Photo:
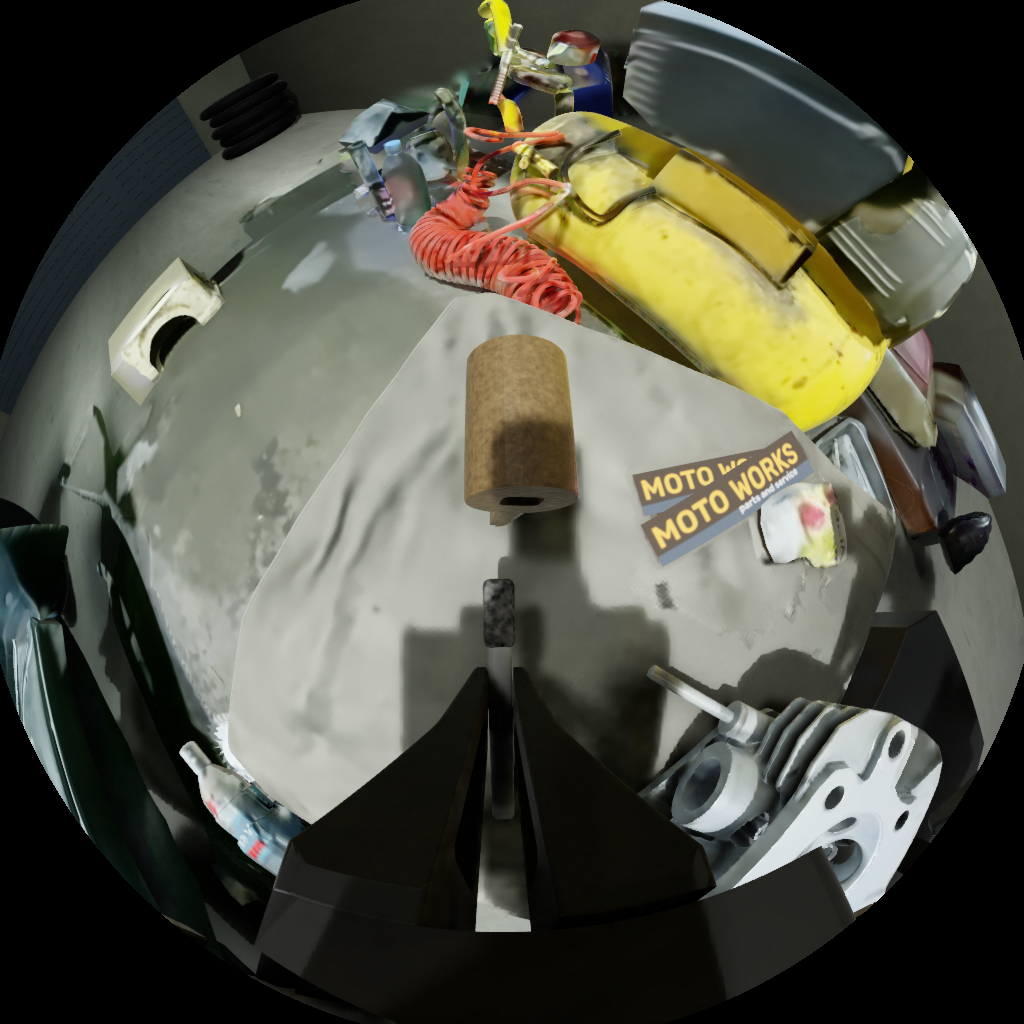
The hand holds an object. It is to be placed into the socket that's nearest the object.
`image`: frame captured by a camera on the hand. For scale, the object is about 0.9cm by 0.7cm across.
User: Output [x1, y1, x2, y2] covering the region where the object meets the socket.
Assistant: [340, 440, 640, 740]
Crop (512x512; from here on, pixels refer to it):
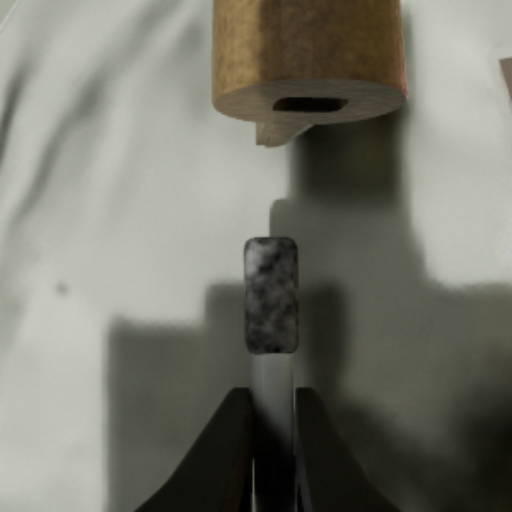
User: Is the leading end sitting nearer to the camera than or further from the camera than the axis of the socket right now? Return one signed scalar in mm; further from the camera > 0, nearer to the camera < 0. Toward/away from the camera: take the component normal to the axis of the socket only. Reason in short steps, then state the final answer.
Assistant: Leading end at (270, 237), socket at (310, 105)
Gap along the axis ≈ 21.8 mm
Pushed straight in, it lands at (267, 111)
Its miss has a component of 5.6 px further from the camera
Scale that way ≈ 1.35 px/mm
Offset = 5.6 / 1.35 = 4.1 mm
Answer: 4.1
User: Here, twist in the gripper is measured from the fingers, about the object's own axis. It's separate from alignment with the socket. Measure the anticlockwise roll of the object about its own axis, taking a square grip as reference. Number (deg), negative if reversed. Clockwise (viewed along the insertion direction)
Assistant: -6
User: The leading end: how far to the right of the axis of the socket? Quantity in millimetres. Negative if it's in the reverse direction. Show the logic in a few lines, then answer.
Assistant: Leading end at (270, 237), socket at (310, 105)
Gap along the axis ≈ 21.8 mm
Pushed straight in, it lands at (267, 111)
Its miss has a component of 42.7 px to the left
Scale that way ≈ 5.83 px/mm
Offset = 42.7 / 5.83 = 7.3 mm
Answer: -7.3
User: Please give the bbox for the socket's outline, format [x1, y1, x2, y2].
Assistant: [272, 97, 348, 112]
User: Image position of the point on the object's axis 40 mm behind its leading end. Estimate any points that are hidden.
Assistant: (274, 462)
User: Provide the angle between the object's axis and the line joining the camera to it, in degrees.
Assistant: 89 degrees
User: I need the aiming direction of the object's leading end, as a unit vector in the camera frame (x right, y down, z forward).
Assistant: [-0.02, -0.98, 0.20]
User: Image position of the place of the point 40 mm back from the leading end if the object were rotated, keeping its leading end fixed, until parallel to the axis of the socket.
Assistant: (276, 463)
